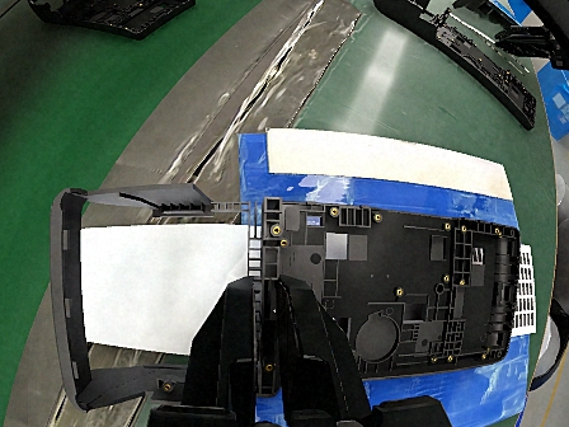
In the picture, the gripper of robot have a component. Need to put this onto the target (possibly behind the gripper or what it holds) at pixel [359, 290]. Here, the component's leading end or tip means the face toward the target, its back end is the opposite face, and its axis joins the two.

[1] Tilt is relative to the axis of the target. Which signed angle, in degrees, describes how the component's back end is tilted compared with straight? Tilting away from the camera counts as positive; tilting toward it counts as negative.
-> -3°

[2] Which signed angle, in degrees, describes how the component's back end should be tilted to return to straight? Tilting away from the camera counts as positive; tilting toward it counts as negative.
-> +3°

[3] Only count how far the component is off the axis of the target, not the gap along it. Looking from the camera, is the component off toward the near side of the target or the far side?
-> Near side

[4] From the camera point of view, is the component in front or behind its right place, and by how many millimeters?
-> In front, 6.6 mm

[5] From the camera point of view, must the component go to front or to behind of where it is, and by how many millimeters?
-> To behind, 6.6 mm

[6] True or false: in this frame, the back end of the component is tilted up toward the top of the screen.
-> False

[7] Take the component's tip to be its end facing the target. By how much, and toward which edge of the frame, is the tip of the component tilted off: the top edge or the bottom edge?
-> 13° toward the top edge

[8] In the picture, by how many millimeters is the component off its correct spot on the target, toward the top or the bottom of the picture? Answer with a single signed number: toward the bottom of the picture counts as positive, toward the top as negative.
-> +1.3 mm

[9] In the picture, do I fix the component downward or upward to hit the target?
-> Fix it upward in the picture.
